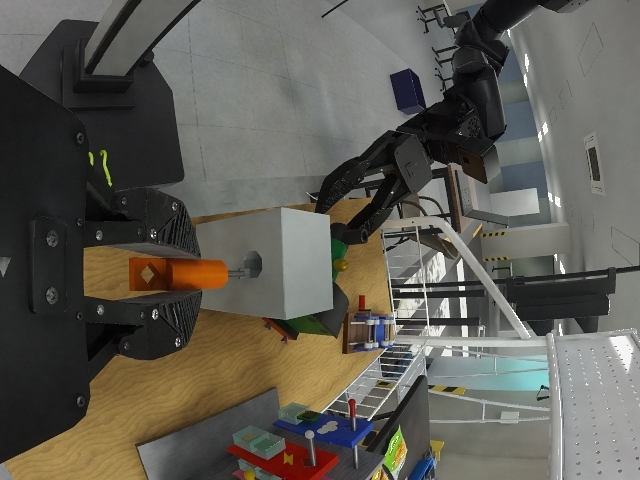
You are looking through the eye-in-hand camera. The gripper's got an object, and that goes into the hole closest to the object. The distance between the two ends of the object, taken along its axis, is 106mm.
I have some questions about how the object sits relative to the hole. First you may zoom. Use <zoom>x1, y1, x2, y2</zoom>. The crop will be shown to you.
<zoom>150, 220, 270, 340</zoom>
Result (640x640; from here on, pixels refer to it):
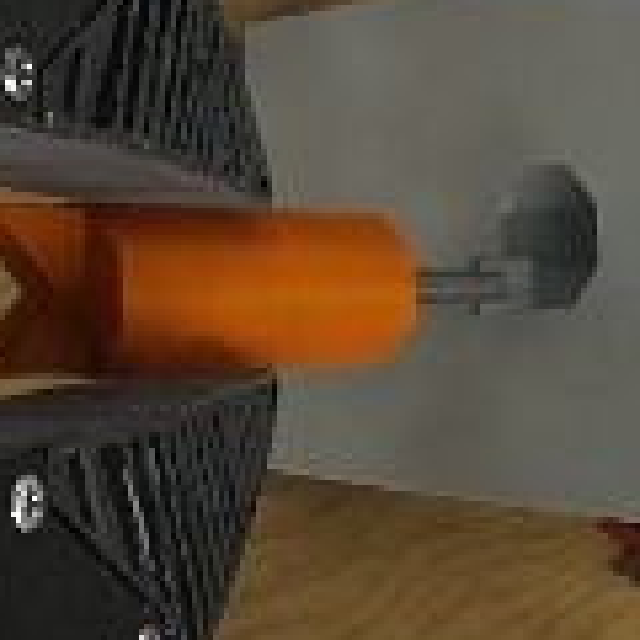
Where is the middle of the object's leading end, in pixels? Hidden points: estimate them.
(531, 285)
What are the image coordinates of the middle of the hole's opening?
(548, 236)
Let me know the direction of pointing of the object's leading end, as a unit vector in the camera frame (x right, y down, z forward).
[0.43, 0.07, 0.90]
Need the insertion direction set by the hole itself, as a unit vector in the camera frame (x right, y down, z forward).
[0.59, 0.04, 0.81]
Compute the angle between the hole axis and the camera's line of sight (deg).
48.1°
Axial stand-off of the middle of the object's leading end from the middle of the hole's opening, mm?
2 mm
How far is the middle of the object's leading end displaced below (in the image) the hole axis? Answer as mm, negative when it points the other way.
7
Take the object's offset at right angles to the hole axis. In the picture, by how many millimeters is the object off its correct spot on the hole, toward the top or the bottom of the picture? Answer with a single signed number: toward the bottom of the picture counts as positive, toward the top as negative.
+7 mm
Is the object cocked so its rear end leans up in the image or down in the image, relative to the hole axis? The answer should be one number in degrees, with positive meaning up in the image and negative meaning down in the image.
1.3
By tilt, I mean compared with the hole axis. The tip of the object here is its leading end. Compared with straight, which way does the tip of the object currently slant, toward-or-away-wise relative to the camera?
Away from the camera
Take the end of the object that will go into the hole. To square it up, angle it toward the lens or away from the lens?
Toward the lens
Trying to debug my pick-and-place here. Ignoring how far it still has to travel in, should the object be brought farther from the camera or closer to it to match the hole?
Closer
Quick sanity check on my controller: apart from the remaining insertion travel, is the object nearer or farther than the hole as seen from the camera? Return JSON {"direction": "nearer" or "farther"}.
{"direction": "farther"}
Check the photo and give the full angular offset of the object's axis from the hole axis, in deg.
10.9°
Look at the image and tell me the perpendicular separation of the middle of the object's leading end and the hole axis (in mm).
7 mm
